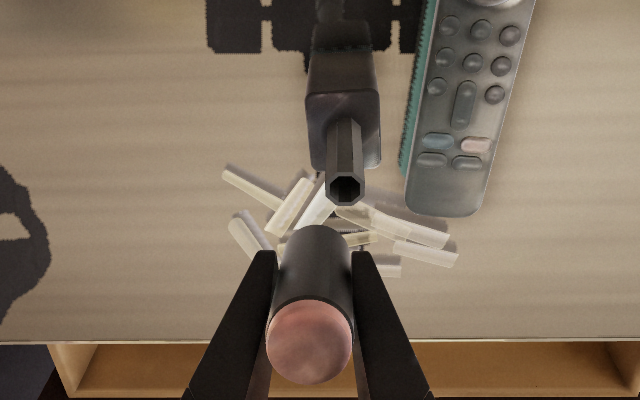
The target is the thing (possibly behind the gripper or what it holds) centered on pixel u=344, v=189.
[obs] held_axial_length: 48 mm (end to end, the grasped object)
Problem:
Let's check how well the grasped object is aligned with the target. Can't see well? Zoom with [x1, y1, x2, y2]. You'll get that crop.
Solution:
[90, 30, 460, 400]
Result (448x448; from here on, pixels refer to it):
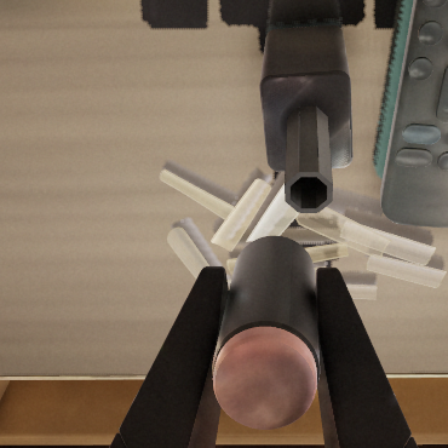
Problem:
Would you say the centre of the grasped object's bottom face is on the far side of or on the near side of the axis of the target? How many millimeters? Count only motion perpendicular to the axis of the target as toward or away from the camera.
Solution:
0 mm
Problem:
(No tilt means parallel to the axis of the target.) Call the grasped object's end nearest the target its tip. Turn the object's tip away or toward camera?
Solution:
toward
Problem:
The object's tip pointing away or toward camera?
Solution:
away
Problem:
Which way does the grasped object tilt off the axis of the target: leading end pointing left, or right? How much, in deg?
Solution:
0°
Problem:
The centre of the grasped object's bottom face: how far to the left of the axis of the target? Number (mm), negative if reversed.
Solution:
+7
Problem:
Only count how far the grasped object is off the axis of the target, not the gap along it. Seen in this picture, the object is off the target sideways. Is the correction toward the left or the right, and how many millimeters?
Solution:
Toward the right, 7 mm
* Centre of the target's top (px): (308, 193)
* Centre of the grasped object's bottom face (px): (274, 274)
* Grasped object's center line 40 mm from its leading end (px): (266, 363)
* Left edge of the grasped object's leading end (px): (233, 273)
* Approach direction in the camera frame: [0.03, -0.54, 0.84]
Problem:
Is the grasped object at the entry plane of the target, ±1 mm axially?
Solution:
No
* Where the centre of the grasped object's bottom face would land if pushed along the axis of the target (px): (278, 192)
